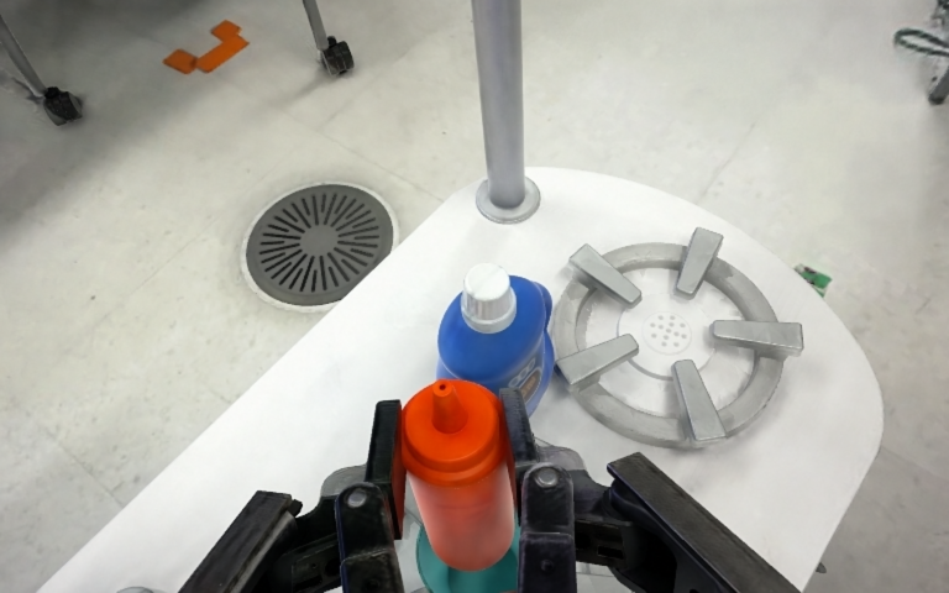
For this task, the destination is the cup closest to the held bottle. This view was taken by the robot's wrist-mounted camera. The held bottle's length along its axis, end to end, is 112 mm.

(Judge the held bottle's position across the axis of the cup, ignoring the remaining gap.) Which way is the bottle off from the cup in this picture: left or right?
left
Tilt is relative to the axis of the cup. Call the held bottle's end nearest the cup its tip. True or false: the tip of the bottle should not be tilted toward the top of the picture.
False
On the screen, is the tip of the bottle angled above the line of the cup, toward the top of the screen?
No
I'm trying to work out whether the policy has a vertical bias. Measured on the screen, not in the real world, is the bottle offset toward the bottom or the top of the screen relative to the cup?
Top
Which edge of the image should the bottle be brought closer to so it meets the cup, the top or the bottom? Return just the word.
bottom
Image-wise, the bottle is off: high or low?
High
